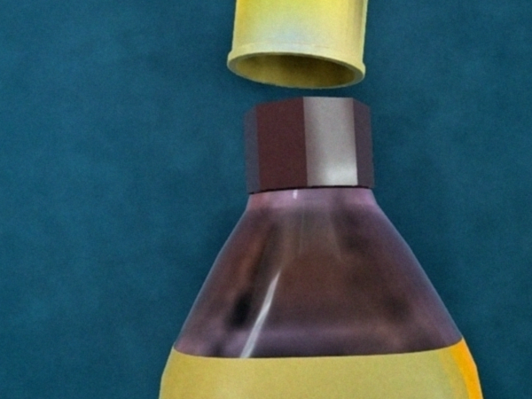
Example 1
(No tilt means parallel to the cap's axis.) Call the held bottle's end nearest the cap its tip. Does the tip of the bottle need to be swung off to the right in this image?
Yes.
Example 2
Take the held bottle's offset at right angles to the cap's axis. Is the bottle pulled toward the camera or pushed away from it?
pulled
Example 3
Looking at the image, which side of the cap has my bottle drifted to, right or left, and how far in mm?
Right, 3.1 mm
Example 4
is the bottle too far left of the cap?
no
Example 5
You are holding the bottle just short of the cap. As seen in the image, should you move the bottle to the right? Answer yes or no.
No
